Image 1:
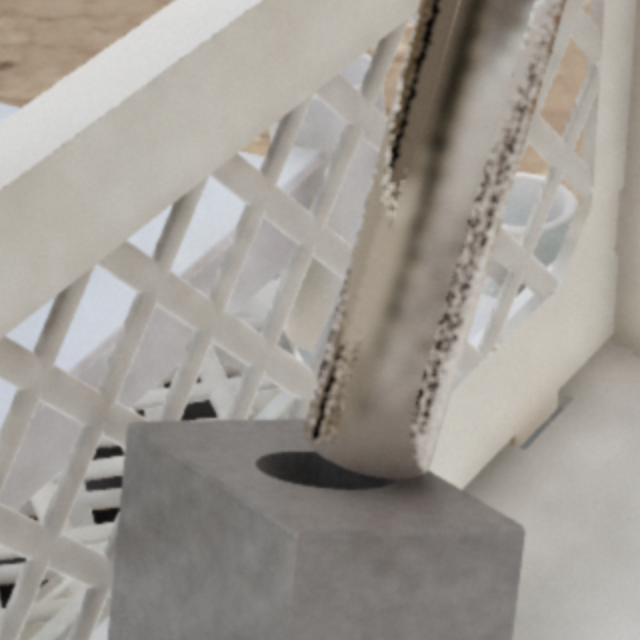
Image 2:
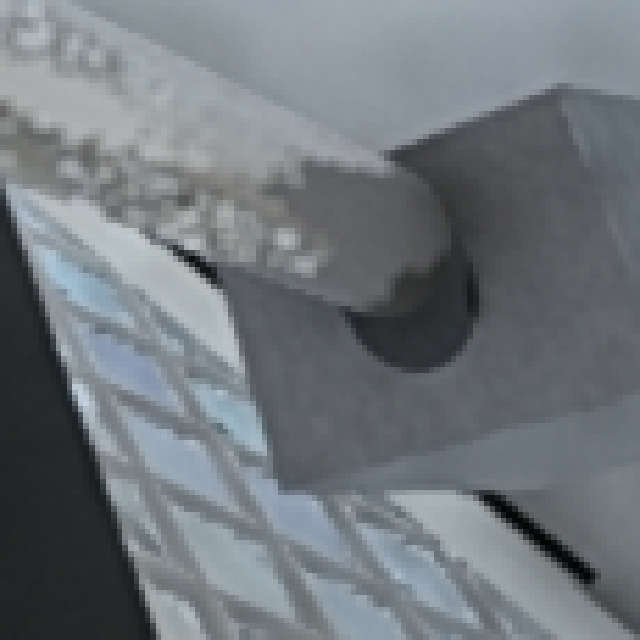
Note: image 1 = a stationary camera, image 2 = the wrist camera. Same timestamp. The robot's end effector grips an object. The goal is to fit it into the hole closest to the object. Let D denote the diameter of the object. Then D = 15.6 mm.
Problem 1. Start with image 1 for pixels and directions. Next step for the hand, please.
Tilt the object's back end 9° left and 11° away from the camera, pivoting on its leading end. Move the object 4.4 mm left and 1.7 mm towards the camera. Then push it straight in.
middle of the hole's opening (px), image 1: [327, 470]
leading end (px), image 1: [367, 446]
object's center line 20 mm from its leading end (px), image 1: [410, 294]
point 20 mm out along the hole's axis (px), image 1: [344, 303]
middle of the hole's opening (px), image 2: [404, 285]
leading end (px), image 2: [376, 236]
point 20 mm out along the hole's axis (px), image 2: [286, 276]
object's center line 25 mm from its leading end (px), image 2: [273, 192]
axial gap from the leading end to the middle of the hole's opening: 2.9 mm
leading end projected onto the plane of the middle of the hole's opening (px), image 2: [393, 238]
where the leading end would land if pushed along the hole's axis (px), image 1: [364, 470]
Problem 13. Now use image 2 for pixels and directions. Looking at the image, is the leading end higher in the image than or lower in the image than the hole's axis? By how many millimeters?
4.6 mm higher
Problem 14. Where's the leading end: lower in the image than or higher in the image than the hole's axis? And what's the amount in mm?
4.6 mm higher
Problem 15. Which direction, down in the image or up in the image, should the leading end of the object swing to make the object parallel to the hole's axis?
up
